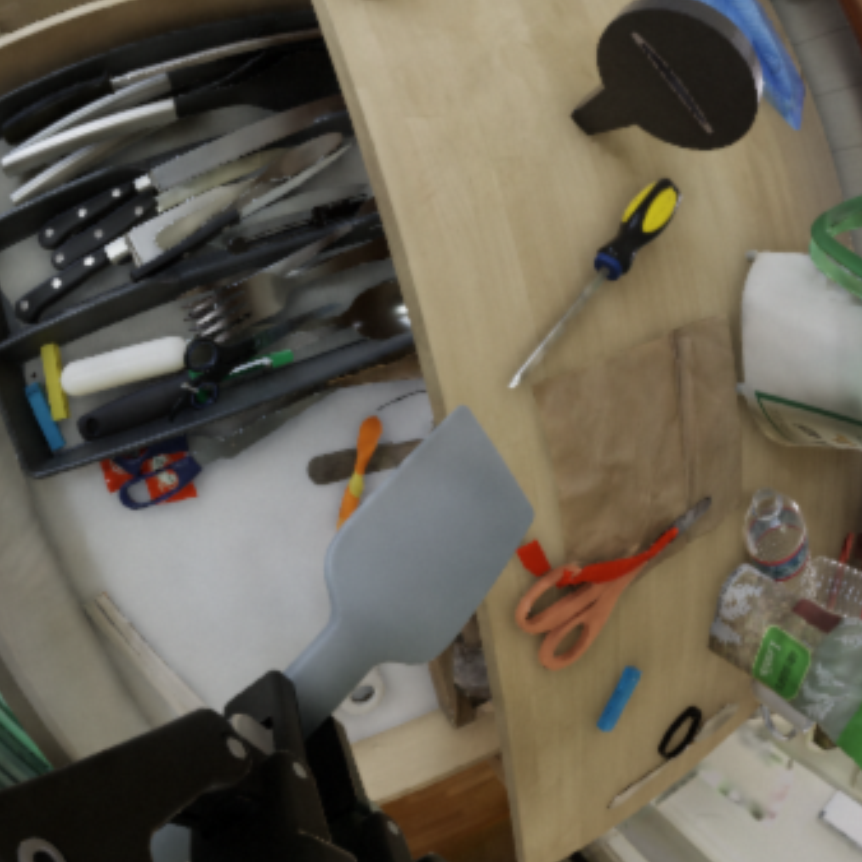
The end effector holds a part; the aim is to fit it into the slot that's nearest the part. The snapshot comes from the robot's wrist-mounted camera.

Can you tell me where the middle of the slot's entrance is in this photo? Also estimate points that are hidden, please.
[675, 83]
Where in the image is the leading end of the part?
[503, 460]
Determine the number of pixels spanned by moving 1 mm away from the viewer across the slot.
1.3
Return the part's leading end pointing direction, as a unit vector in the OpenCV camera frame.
[0.64, -0.66, 0.39]
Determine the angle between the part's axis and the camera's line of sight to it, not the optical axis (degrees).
57°
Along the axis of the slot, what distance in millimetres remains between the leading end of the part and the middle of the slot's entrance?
Hard to tell at this size: about 224 to 256 mm. A closer look would settle it.
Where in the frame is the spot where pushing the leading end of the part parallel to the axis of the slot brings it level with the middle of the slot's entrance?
[698, 96]
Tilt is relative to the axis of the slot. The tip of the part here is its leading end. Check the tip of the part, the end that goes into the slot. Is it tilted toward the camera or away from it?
Away from it
